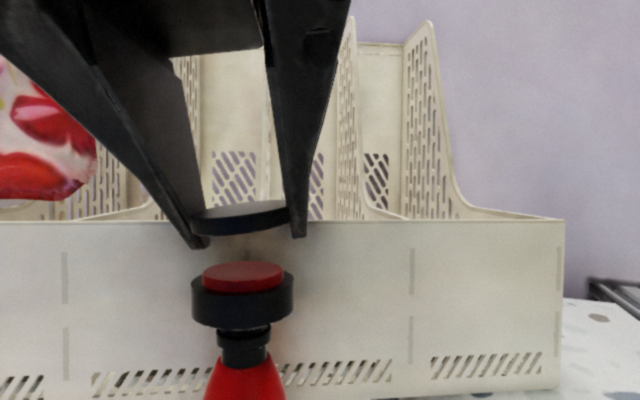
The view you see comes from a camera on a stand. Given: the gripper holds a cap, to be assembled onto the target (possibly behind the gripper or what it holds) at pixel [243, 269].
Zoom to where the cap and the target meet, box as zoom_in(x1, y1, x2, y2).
zoom_in(130, 150, 310, 330)
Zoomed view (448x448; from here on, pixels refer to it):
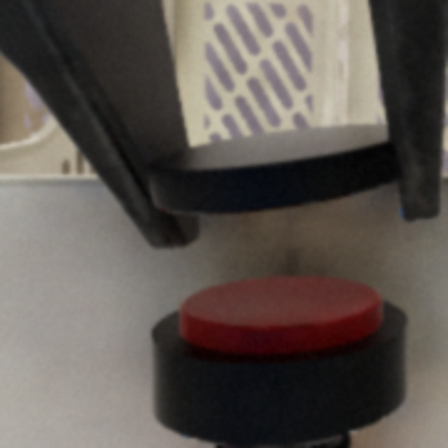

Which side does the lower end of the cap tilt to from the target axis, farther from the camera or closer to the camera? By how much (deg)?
Farther, 2 degrees
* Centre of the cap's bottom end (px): (286, 184)
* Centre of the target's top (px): (283, 298)
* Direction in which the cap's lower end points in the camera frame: [0.11, 0.99, 0.12]
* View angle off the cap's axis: 81 degrees
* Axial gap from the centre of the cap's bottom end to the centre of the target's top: 17.5 mm
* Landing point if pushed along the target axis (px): (286, 293)
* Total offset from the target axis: 3.2 mm
